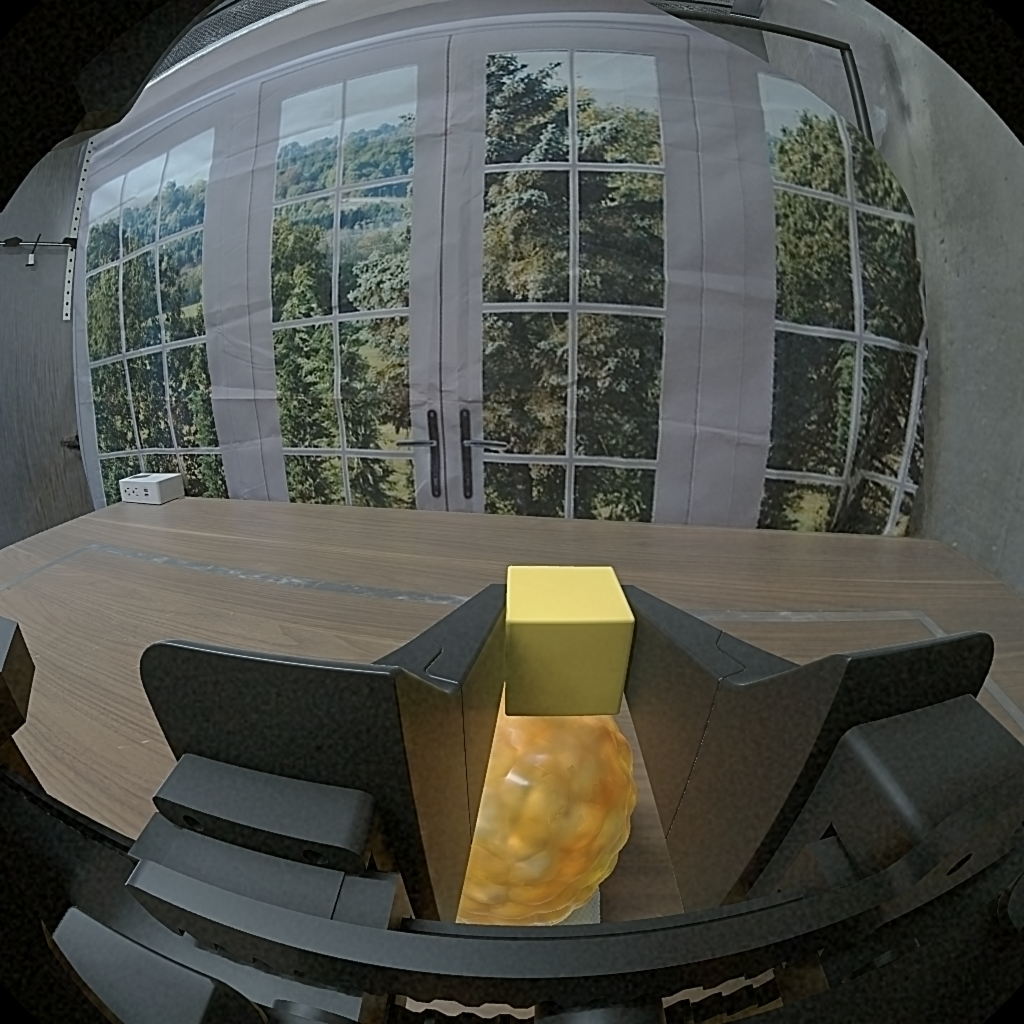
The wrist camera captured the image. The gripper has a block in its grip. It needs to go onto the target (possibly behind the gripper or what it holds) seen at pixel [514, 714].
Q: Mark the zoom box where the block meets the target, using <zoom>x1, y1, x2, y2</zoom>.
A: <zoom>400, 520, 740, 860</zoom>
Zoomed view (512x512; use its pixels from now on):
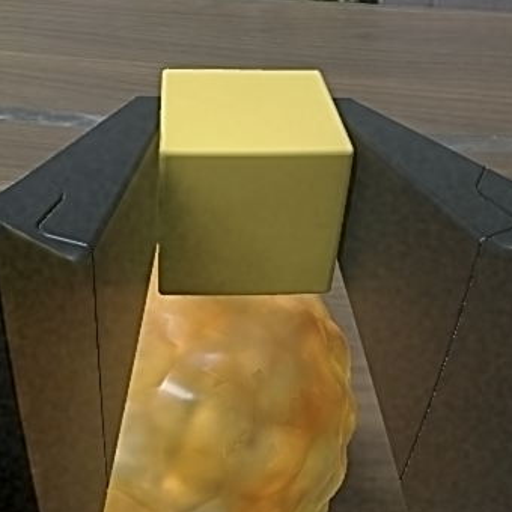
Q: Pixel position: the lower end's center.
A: [239, 244]
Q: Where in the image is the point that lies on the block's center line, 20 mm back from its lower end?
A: [247, 134]
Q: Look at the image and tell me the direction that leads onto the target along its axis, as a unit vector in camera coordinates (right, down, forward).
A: [0.00, 0.96, 0.29]
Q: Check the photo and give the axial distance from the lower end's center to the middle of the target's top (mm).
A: 22.2 mm
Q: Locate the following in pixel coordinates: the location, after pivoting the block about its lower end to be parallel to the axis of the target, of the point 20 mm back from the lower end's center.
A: [245, 132]
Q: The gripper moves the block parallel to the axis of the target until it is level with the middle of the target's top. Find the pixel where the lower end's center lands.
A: [232, 344]
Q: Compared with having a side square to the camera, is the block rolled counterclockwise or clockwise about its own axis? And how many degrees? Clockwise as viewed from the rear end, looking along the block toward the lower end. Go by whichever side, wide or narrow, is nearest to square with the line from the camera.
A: counterclockwise, 7°
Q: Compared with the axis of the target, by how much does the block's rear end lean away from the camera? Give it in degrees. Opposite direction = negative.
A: -1
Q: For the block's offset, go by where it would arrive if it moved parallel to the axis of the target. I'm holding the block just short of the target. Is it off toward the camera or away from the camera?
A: It's off toward the camera.
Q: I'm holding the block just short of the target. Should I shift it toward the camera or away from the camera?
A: I should shift it away from the camera.
